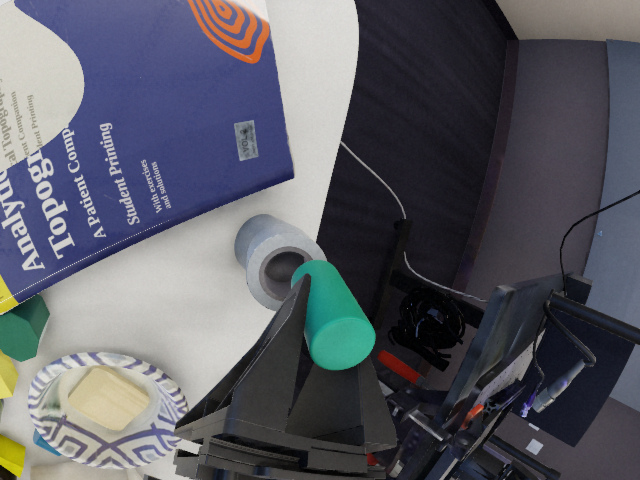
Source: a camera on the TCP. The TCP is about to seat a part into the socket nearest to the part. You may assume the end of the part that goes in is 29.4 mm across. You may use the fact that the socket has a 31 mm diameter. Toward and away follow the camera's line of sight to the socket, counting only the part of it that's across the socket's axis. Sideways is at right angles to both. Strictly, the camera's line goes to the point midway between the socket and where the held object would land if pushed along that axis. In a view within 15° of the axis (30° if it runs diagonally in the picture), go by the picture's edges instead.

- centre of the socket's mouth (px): [288, 274]
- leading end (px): [315, 281]
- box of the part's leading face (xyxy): [290, 259, 338, 303]
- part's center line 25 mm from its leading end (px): [325, 303]
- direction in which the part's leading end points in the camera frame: [-0.22, -0.32, 0.92]
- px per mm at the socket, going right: 1.6
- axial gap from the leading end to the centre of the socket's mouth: 1.80 cm
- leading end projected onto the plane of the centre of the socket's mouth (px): [309, 272]
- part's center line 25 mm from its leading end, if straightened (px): [325, 297]
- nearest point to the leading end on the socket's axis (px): [291, 284]

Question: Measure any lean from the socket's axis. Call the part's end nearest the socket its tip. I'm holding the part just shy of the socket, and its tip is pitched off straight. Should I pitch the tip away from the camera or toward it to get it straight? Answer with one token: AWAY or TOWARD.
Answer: AWAY

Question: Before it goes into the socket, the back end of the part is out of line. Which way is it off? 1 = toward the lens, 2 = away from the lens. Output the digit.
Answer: 2
